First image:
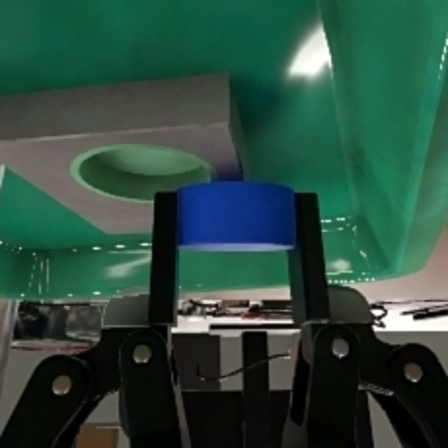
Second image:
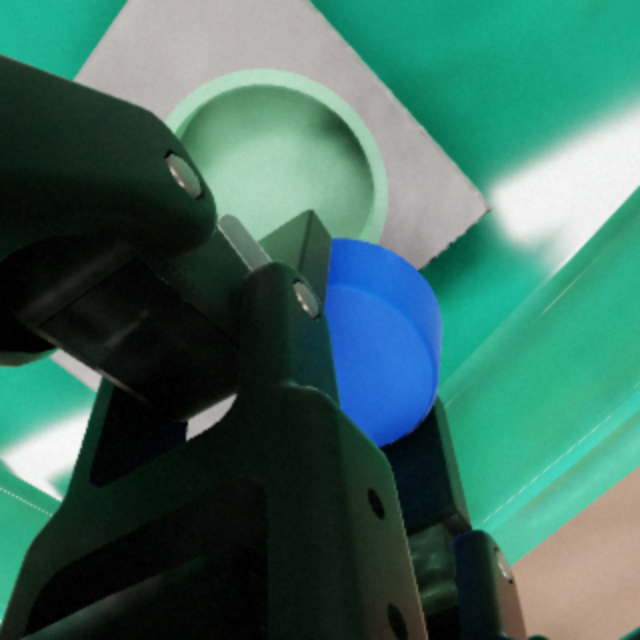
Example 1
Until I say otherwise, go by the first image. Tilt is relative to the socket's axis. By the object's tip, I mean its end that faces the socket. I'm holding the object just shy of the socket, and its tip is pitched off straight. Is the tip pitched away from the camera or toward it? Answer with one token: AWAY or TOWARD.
TOWARD
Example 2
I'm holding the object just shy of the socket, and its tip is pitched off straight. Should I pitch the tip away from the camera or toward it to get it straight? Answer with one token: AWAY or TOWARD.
AWAY
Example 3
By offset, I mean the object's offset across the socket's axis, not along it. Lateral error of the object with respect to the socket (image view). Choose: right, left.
Right
